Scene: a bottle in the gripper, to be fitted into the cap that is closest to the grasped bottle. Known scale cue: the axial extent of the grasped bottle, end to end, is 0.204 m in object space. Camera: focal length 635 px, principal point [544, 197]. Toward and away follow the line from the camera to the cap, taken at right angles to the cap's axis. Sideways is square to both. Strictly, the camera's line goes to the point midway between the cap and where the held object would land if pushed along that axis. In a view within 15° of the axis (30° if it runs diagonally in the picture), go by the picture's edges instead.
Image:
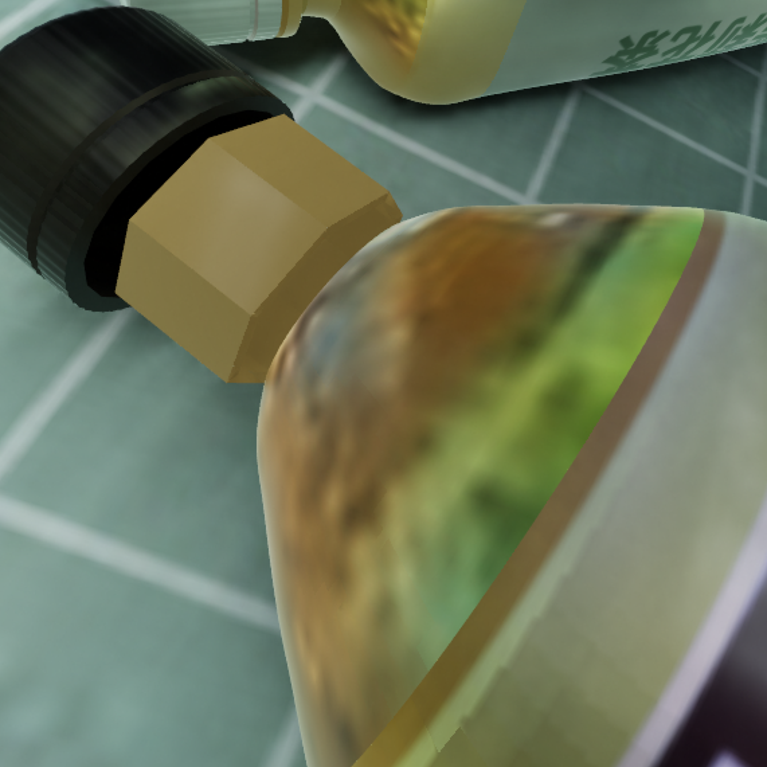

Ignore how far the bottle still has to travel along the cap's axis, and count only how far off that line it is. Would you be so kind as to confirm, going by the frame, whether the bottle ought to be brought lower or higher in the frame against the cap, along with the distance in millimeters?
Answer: Lower, 1.1 mm
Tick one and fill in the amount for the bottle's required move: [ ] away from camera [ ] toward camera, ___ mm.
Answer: Away from camera, 4.5 mm
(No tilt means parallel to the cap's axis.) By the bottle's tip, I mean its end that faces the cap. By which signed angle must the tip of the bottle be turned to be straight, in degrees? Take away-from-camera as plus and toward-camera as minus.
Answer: -3°
